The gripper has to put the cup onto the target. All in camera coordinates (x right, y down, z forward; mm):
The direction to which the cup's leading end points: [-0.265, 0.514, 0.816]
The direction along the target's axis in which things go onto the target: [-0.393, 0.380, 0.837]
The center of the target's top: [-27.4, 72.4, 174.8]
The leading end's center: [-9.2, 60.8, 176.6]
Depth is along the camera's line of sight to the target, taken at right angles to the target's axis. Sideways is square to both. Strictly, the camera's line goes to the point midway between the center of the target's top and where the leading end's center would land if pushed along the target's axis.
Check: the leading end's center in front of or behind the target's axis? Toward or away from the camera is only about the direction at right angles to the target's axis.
Behind
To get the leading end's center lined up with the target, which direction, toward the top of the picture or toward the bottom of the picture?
Down
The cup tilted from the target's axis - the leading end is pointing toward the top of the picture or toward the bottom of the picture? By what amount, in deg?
Down, 9 degrees
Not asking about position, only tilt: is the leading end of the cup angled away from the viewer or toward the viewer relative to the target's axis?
Away
